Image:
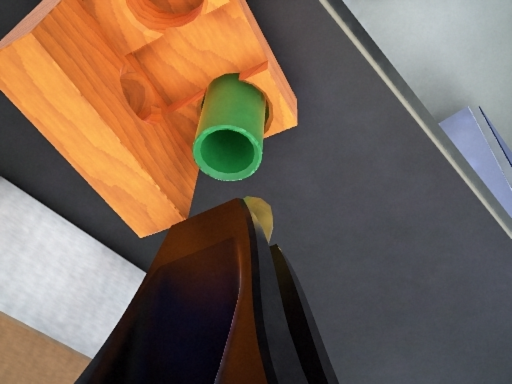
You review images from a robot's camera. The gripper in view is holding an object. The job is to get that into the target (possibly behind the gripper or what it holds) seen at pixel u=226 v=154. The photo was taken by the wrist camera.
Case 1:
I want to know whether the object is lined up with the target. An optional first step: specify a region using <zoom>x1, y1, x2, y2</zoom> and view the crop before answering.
<zoom>140, 40, 360, 260</zoom>
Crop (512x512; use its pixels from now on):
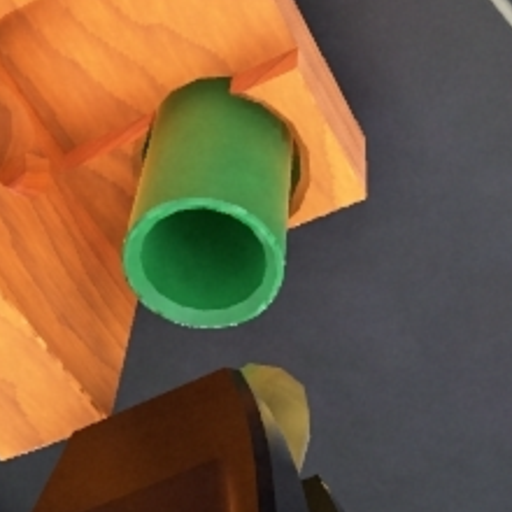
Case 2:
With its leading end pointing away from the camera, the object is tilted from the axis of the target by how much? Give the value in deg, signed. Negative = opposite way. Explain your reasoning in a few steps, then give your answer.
If it were straight, the object would be seen about 43° from end-on
It's seen about 51° from end-on
Its tail end leans 51 - 43 = 8° away from the camera, so its leading end points toward the camera
Answer: -8
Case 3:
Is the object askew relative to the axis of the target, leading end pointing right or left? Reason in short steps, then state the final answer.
Leading end at (268, 388)
10 mm back along its center line: (245, 460)
If it were straight, that would be at (262, 454)
The difference has a component of 16.7 px left
At about 9.63 px/mm, that's 16.7 / 9.63 = 1.7 mm
Its tail end leans asin(1.7 / 10) = 10° that way, so its leading end points right
Answer: Right
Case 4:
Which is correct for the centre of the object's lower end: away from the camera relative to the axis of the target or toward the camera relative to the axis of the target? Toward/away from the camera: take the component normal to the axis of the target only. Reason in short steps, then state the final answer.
Leading end at (268, 388), target at (202, 267)
Gap along the axis ≈ 9.0 mm
Pushed straight in, it lands at (272, 335)
Its miss has a component of 59.1 px away from the camera
Scale that way ≈ 6.86 px/mm
Offset = 59.1 / 6.86 = 8.6 mm
Answer: Away
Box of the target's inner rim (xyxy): [133, 209, 271, 320]
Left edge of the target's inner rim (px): (132, 259)
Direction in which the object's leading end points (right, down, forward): [0.24, -0.72, 0.65]
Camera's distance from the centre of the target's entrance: 12.6 cm
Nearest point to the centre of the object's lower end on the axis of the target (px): (193, 319)
